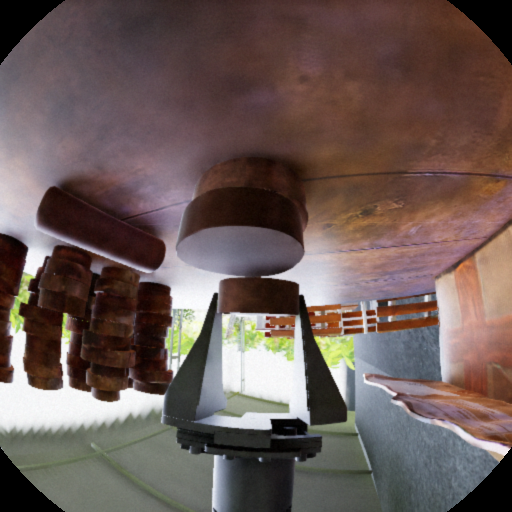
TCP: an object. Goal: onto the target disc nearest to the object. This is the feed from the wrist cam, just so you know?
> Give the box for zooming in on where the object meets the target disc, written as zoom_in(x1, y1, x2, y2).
zoom_in(80, 170, 330, 420)
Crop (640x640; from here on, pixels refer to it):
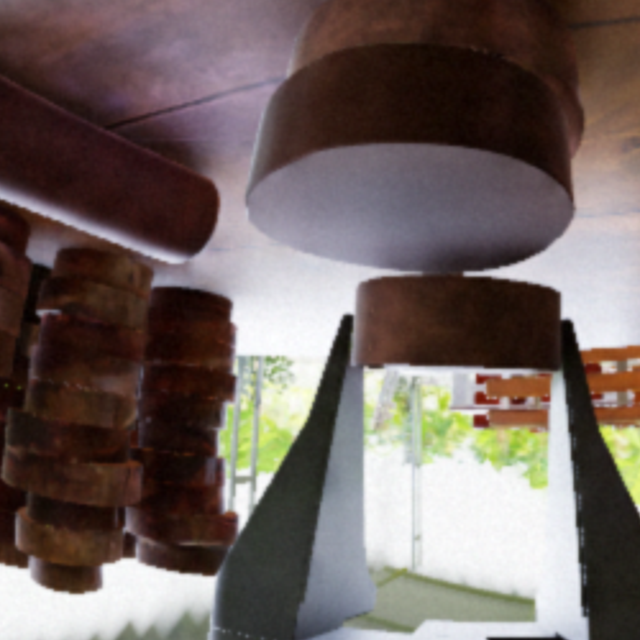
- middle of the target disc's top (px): (415, 227)
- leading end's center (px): (456, 296)
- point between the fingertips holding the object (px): (461, 326)
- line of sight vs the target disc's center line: 69°
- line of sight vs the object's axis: 81°
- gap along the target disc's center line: 5 mm
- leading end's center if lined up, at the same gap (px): (414, 252)
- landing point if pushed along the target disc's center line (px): (457, 275)
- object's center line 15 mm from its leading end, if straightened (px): (456, 356)

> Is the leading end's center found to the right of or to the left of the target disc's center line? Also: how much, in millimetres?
right, 9 mm

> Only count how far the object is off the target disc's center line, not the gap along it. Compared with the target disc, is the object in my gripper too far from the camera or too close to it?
It's too far from the camera.

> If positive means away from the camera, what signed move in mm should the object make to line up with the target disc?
-34 mm

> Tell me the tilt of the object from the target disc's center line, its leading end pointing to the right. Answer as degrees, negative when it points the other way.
+1

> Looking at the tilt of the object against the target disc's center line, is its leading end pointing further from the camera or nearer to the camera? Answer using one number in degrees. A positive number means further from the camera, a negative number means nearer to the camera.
-5

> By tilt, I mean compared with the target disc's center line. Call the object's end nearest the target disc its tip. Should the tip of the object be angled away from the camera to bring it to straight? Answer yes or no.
yes
